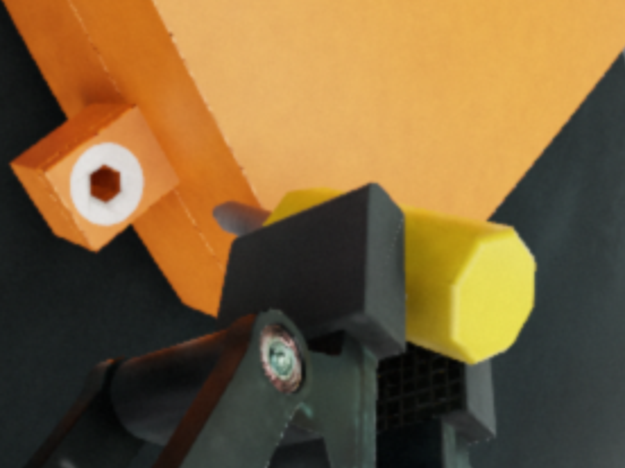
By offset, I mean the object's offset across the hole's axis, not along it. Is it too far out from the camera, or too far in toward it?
Too far out from the camera, 7 mm.

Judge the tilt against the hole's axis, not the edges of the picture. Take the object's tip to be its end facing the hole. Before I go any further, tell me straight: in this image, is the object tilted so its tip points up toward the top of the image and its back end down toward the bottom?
Yes

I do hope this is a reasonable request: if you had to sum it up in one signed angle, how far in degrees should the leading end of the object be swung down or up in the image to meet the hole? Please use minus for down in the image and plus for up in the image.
-3.2°

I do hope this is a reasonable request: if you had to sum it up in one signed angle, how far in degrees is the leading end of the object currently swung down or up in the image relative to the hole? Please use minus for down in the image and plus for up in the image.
+3.2°

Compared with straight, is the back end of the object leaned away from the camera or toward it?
Toward the camera

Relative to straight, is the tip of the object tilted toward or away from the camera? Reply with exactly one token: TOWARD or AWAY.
AWAY

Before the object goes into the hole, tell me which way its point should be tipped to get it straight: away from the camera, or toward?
Toward
